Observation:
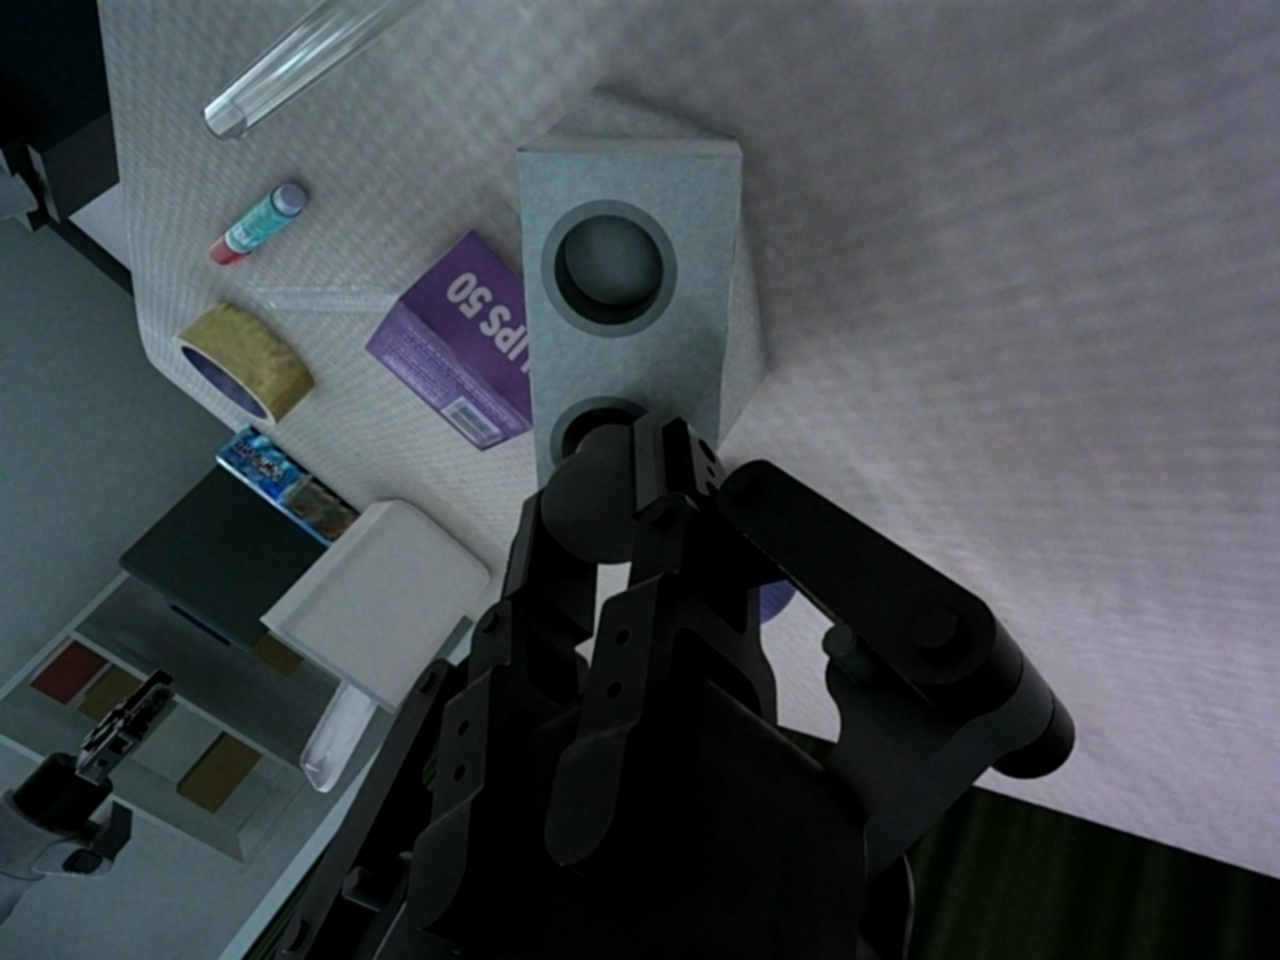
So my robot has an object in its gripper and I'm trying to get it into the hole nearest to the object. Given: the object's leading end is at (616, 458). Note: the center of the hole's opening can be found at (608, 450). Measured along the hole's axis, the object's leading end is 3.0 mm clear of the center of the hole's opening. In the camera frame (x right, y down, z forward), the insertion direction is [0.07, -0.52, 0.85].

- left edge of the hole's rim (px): (561, 440)
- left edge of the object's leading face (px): (577, 449)
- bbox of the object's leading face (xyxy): [577, 422, 656, 492]
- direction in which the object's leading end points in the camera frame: [0.07, -0.51, 0.86]
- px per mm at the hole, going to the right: 3.7
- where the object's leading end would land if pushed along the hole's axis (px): (617, 452)

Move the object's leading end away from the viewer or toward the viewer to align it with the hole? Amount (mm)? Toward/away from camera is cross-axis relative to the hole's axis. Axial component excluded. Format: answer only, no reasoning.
toward, 0.1 mm
